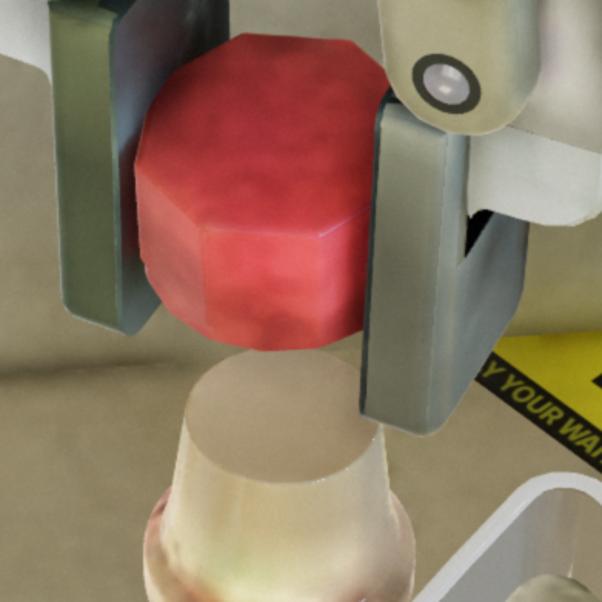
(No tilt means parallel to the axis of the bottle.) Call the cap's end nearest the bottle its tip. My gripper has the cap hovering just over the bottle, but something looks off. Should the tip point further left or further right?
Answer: Further left.

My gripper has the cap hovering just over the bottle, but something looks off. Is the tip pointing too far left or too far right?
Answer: Too far right.

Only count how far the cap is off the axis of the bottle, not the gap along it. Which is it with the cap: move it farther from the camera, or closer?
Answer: Move it farther from the camera, 1.8 mm.

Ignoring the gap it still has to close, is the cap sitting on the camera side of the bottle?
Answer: Yes

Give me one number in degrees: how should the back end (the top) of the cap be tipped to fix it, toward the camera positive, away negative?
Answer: -5°
